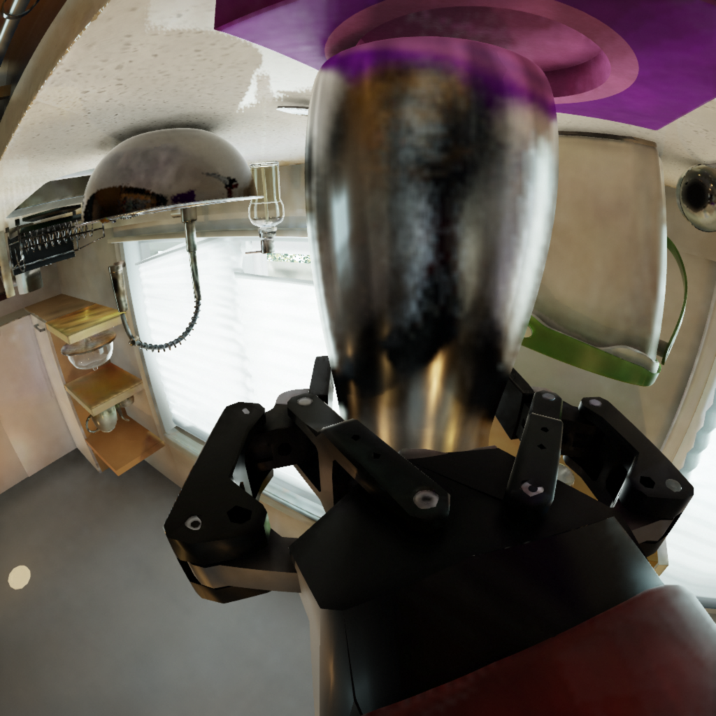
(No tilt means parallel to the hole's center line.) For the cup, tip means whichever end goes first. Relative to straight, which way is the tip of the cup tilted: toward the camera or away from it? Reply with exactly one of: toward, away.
toward
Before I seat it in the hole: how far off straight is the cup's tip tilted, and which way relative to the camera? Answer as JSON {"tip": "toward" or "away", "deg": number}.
{"tip": "toward", "deg": 4}
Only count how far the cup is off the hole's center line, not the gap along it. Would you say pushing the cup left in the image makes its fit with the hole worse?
Yes
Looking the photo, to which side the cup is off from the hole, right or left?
Left
